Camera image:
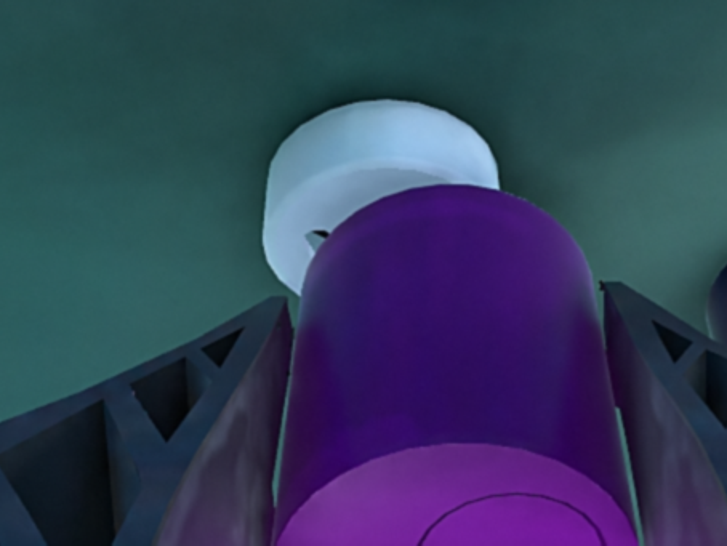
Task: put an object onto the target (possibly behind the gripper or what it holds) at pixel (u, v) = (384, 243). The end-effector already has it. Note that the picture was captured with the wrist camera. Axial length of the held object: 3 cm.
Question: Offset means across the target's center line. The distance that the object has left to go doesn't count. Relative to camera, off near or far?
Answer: Far
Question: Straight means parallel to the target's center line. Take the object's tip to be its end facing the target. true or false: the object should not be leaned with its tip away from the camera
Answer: true
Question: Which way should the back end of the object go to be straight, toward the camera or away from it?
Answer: Away from the camera, by 11°.
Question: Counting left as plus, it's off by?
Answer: -5.8 mm
